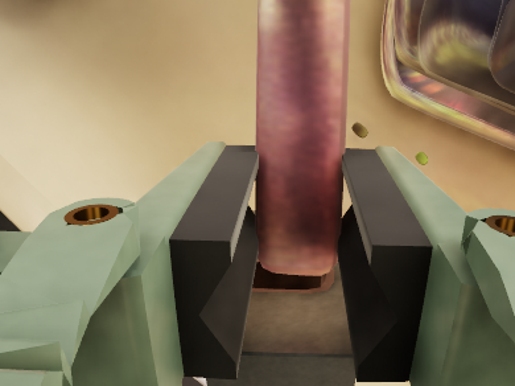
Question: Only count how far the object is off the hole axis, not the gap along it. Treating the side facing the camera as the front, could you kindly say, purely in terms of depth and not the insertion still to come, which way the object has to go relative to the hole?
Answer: Toward the back

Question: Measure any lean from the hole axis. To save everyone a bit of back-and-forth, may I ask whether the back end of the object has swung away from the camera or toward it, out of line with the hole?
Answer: Away

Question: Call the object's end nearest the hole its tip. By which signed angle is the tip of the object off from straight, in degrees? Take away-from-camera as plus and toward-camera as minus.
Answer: -14°

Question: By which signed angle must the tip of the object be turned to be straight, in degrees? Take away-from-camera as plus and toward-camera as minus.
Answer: +14°

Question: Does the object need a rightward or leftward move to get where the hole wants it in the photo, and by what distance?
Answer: Leftward, 3.6 mm
